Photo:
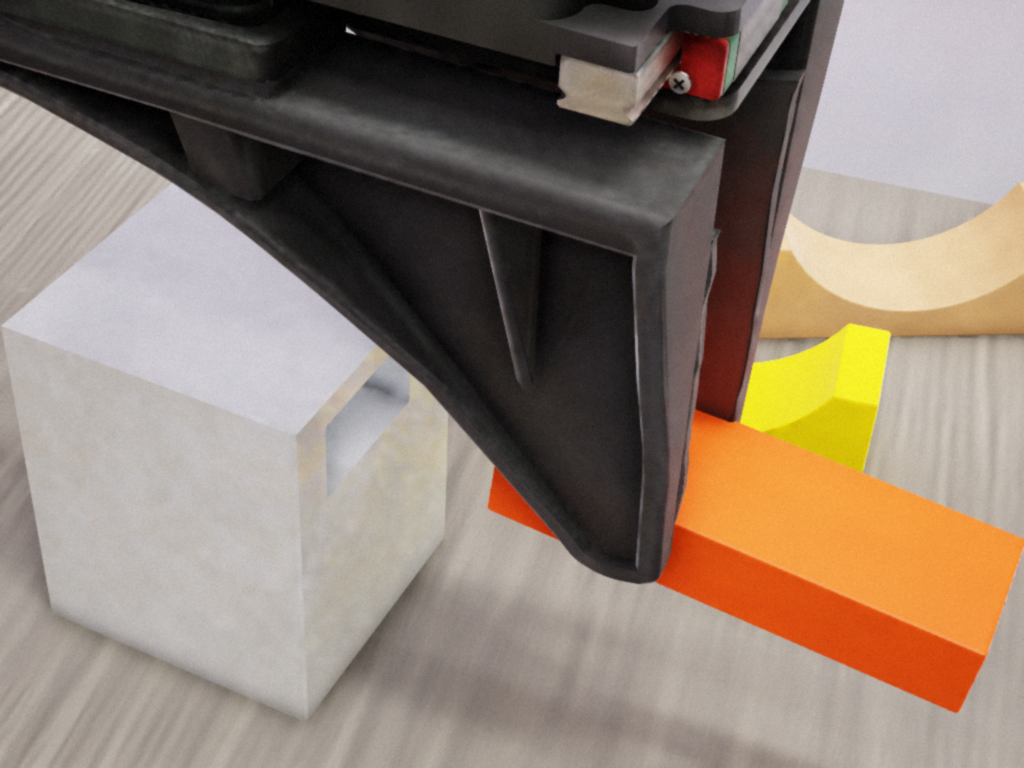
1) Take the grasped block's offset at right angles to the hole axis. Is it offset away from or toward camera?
Away
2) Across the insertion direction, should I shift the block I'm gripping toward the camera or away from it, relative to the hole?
I should shift it toward the camera.
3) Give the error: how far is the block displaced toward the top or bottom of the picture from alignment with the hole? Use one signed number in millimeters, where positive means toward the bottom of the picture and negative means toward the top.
-6.2 mm
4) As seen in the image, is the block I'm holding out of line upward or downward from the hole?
upward
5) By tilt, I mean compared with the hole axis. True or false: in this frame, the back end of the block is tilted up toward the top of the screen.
False
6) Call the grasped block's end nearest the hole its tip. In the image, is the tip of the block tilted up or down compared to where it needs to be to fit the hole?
up
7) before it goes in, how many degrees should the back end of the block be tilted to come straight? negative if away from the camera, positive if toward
+4°
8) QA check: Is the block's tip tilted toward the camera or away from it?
The tip is tilted 4° toward the camera.
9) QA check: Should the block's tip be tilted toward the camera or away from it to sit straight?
The tip should be tilted 4° away from the camera.
